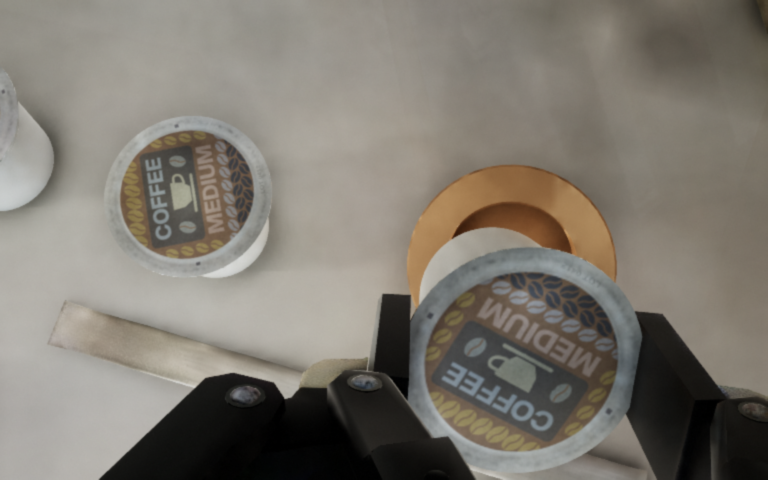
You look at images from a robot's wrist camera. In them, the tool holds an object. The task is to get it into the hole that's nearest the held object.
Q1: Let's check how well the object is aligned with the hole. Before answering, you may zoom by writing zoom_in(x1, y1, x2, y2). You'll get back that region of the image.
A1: zoom_in(360, 130, 680, 450)
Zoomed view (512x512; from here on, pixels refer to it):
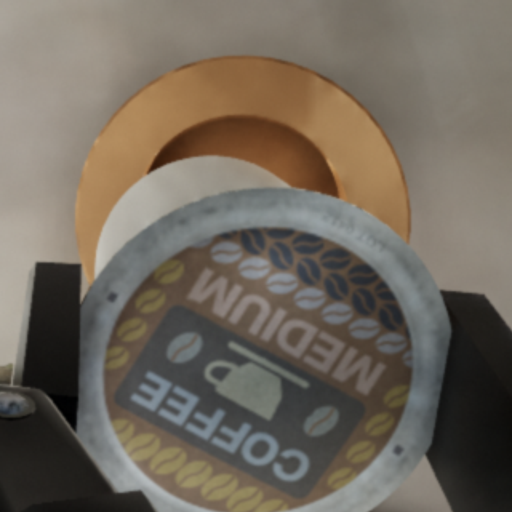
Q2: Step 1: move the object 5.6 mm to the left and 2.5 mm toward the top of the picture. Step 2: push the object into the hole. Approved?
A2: Not yet. That move goes the wrong way. Swing the object's back end 10.2° to the left and 10.2° toward the top of the picture, pivoting on its leading end. Move the object 5.6 mm to the right and 2.5 mm toward the top of the picture. Then slide it straight in.
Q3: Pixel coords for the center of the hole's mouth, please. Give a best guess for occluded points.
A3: (239, 221)
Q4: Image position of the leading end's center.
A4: (205, 261)
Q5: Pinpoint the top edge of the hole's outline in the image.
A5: (240, 114)
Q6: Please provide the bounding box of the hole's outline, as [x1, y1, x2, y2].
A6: [132, 115, 348, 327]
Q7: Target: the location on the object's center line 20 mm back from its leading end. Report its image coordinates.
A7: (226, 305)
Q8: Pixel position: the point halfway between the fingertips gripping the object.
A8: (243, 335)
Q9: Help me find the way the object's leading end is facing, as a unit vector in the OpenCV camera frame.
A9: [-0.02, -0.26, 0.97]
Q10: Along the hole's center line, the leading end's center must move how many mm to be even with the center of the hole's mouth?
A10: Hard to tell from nearly end-on: probably 14 to 39 mm. A side view would settle it.
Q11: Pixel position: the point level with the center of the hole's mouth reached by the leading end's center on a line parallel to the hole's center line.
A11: (209, 234)
